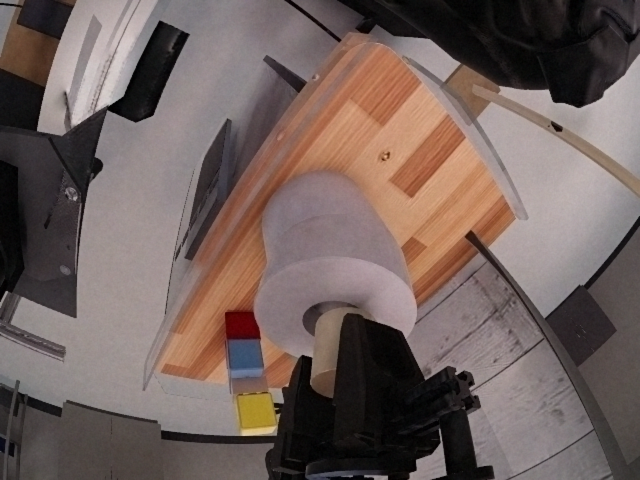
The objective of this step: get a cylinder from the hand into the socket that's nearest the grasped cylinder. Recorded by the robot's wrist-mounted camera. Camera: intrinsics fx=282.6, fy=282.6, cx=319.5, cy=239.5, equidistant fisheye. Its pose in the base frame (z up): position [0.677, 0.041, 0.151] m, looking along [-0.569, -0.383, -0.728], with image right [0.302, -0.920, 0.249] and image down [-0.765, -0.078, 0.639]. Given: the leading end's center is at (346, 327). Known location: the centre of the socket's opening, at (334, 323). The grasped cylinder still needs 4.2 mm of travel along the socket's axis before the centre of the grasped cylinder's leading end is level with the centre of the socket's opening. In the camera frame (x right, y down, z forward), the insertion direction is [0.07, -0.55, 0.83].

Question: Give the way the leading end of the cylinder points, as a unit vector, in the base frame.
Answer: [-0.03, -0.33, -0.94]
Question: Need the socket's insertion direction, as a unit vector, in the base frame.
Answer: [-0.03, -0.34, -0.94]
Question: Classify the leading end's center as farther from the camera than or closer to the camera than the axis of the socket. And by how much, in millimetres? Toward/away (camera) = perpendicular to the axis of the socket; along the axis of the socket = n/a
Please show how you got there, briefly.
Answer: Leading end at (346, 327), socket at (334, 323)
Gap along the axis ≈ 4.2 mm
Pushed straight in, it lands at (346, 320)
Its miss has a component of 3.3 px closer to the camera
Scale that way ≈ 1.38 px/mm
Offset = 3.3 / 1.38 = 2.4 mm
Final answer: 2.4 mm closer
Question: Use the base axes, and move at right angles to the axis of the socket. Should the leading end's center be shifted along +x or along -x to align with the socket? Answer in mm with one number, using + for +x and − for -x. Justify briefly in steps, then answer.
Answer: Move right ≈ -5.5 mm, along [0.34, -0.89, 0.31]
Move farther from the camera ≈ 2.4 mm, along [-0.94, -0.31, 0.14]
x: -5.5 × 0.34 + 2.4 × -0.94 = -4.1 mm
Final answer: -4.1
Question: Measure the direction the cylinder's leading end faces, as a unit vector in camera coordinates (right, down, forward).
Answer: [0.06, -0.55, 0.83]
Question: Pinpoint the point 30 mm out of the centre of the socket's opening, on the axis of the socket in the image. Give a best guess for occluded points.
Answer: (331, 379)
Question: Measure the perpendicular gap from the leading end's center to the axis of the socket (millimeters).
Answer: 6.0
